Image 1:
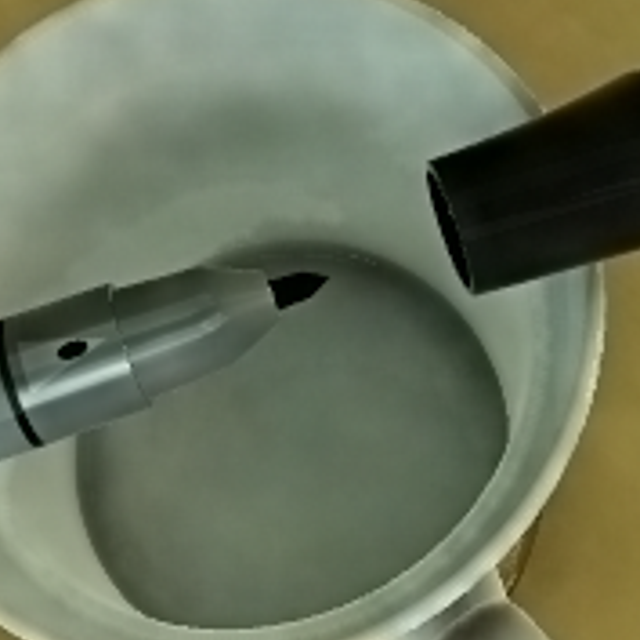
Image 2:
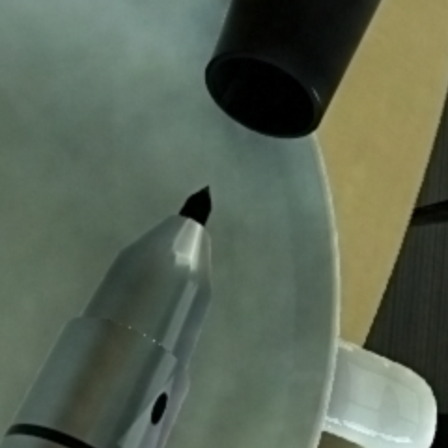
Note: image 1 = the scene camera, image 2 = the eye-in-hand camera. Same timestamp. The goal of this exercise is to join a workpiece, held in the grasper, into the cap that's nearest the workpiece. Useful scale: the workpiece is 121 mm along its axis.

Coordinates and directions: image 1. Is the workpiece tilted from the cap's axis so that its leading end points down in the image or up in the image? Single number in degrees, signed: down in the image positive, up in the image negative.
-1
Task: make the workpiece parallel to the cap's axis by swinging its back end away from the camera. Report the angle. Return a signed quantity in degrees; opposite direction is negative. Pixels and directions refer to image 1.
1
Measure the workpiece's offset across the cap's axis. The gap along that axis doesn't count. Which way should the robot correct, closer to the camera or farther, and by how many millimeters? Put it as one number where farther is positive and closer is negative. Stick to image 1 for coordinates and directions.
-1.6 mm
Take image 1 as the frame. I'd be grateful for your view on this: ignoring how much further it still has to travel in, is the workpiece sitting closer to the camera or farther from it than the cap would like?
farther
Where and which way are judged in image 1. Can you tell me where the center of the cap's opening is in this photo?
[449, 229]
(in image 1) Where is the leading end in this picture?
[331, 276]
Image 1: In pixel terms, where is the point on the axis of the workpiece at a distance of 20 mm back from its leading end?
[165, 333]
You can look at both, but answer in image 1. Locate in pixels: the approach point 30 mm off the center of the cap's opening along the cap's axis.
[195, 311]
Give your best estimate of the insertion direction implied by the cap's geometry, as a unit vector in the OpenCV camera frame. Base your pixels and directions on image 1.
[0.95, -0.31, -0.02]
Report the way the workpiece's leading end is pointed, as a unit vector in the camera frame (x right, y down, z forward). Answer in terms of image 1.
[0.95, -0.32, 0.00]
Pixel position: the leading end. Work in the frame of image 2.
[209, 184]
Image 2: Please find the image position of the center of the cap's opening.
[262, 96]
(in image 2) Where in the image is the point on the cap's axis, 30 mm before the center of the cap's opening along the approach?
[162, 289]
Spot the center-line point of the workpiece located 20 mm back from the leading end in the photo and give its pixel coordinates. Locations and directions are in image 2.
[140, 326]
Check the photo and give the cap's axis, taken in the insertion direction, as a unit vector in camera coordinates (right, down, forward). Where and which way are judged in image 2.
[0.39, -0.66, 0.64]
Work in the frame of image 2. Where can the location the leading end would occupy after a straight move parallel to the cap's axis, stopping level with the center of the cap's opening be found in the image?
[253, 100]
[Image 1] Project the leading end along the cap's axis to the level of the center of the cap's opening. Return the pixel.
[450, 237]
